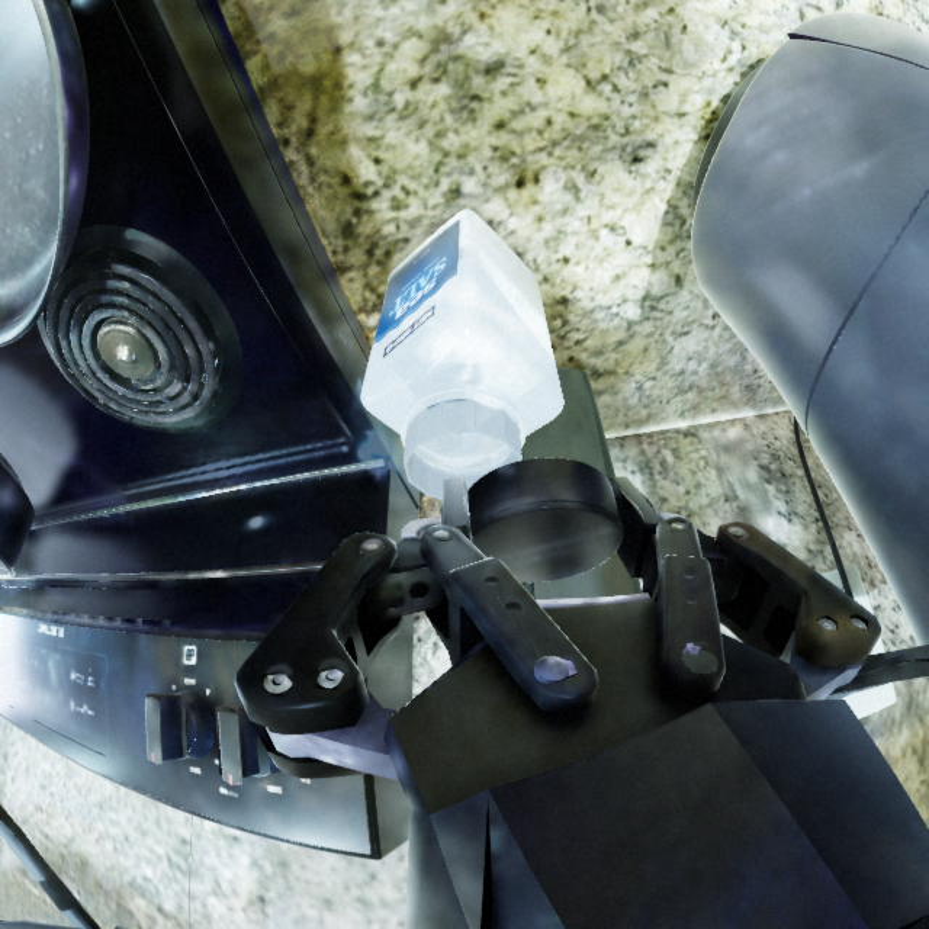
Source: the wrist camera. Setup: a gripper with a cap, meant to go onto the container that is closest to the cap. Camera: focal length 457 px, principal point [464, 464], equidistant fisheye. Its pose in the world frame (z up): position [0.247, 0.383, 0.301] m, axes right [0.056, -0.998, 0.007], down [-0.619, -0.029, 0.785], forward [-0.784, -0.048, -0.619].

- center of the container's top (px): [463, 470]
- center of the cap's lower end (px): [538, 504]
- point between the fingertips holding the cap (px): [534, 497]
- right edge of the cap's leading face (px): [613, 498]
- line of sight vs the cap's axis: 58°
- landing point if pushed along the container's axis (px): [531, 450]

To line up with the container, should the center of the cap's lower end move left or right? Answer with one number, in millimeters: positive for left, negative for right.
28.0

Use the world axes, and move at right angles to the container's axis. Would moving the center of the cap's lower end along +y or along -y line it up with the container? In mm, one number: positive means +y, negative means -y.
26.1

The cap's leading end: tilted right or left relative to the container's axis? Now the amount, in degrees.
0°

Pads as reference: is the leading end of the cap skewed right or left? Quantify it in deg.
0°

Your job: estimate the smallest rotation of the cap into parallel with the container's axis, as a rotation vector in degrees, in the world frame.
[0, 0, 0]

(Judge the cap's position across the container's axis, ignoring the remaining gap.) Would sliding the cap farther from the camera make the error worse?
No

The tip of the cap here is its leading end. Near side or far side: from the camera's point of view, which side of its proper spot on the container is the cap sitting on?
Near side

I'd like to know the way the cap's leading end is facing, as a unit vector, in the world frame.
[0.01, 0.01, -1.00]
